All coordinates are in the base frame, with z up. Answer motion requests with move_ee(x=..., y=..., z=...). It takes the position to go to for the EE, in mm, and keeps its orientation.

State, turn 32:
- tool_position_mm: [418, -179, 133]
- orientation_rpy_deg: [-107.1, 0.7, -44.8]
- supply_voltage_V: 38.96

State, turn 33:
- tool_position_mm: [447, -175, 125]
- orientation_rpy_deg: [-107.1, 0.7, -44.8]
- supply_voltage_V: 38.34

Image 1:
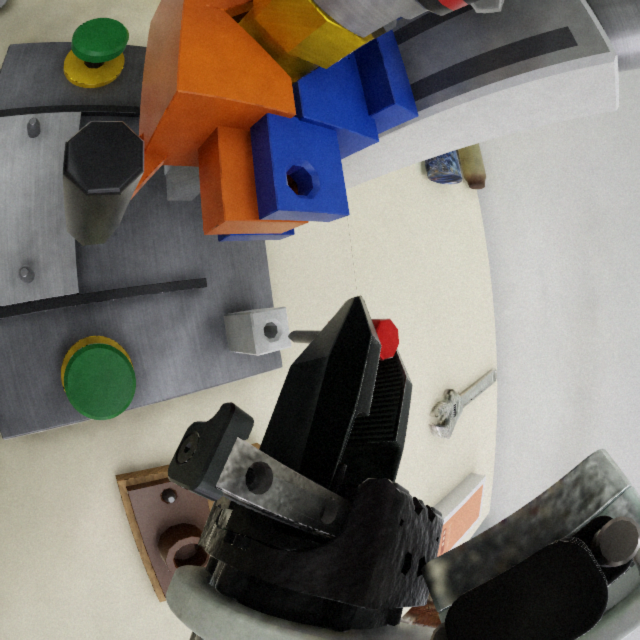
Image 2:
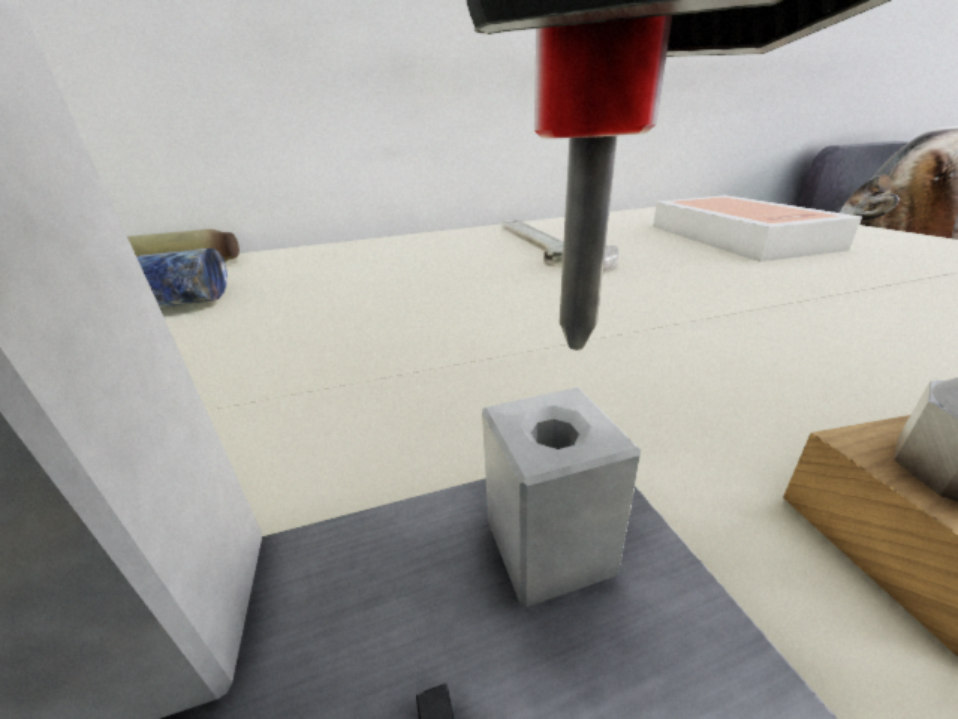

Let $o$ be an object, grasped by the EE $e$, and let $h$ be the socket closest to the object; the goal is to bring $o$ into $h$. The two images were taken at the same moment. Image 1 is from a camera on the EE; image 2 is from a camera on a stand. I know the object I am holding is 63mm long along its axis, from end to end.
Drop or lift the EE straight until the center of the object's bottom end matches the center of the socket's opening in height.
move_ee(x=447, y=-175, z=108)

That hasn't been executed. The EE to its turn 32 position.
move_ee(x=418, y=-179, z=133)

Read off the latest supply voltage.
38.34 V

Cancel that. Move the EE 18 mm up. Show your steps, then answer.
Now at [447, -175, 125]
Move by [0, 0, 18]
x: 447 + 0 = 447
y: -175 + 0 = -175
z: 125 + 18 = 143
Answer: move_ee(x=447, y=-175, z=143)
